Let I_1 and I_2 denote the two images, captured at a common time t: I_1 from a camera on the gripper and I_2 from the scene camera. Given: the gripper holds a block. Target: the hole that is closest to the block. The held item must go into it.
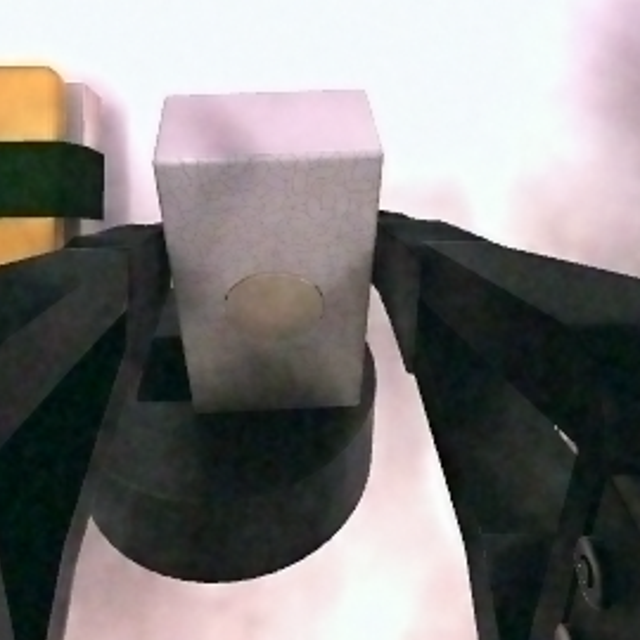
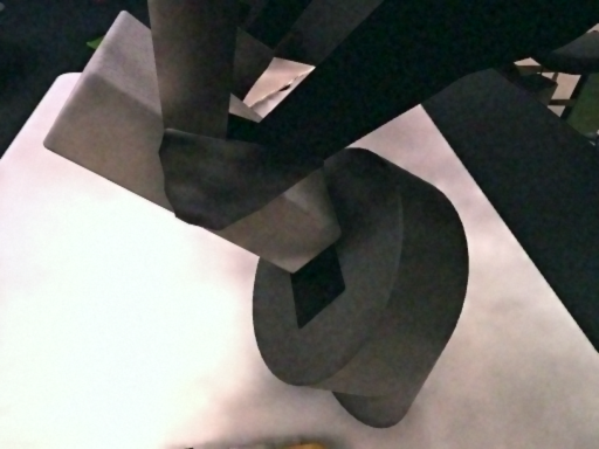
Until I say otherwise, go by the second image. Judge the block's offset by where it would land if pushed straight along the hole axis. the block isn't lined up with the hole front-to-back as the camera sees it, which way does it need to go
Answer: forward, toward the camera

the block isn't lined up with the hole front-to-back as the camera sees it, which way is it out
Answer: back, away from the camera

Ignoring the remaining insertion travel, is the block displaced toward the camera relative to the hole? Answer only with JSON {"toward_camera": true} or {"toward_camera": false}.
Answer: {"toward_camera": false}

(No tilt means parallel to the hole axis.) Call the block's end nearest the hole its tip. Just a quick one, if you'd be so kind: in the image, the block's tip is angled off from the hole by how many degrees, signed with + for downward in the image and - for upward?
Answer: +9°

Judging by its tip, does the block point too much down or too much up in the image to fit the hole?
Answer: down

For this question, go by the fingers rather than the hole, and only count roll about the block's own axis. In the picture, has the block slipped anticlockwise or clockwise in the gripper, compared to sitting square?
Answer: anticlockwise

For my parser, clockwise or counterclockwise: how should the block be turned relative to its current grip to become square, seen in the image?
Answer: clockwise

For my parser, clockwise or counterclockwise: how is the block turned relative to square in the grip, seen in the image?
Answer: counterclockwise

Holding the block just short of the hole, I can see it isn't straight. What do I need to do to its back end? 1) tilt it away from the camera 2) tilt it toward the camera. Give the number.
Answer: 1

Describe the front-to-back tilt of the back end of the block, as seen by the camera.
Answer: Leaning toward the camera

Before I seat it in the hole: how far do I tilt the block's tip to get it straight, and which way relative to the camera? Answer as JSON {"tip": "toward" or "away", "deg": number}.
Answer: {"tip": "toward", "deg": 7}

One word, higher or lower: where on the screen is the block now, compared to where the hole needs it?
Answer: higher

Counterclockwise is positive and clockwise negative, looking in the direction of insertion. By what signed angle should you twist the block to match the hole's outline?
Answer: -2°

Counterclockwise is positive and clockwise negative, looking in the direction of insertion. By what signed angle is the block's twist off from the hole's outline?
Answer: +2°

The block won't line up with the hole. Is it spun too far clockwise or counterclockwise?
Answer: It's spun 2° too far counterclockwise.
